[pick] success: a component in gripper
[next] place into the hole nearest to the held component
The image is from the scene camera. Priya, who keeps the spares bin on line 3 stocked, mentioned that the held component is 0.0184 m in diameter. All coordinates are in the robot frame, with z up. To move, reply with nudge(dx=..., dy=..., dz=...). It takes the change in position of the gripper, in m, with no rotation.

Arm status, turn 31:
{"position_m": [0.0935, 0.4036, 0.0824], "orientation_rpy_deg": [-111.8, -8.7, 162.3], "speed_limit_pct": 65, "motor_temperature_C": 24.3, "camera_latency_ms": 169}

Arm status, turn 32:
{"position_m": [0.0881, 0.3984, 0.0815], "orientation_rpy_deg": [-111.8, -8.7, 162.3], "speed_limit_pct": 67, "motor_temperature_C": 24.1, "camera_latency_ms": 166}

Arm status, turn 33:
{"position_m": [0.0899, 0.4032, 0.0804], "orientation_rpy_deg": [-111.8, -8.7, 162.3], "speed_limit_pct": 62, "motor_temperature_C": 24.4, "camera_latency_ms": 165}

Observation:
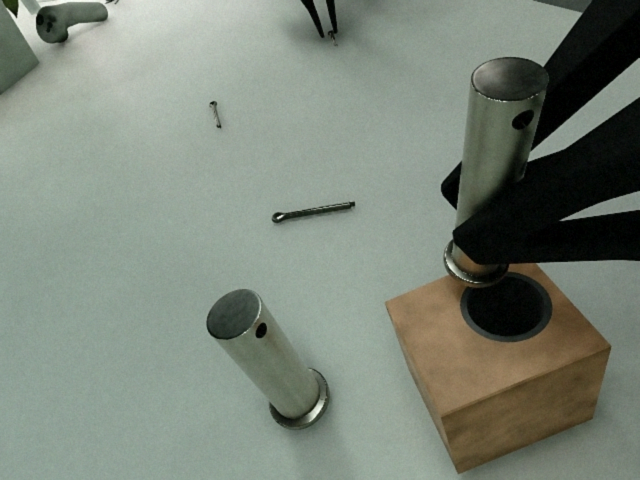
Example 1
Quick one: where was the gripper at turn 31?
[0.0935, 0.4036, 0.0824]

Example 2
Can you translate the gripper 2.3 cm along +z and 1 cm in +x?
nudge(dx=0.0100, dy=0.0000, dz=0.0230)
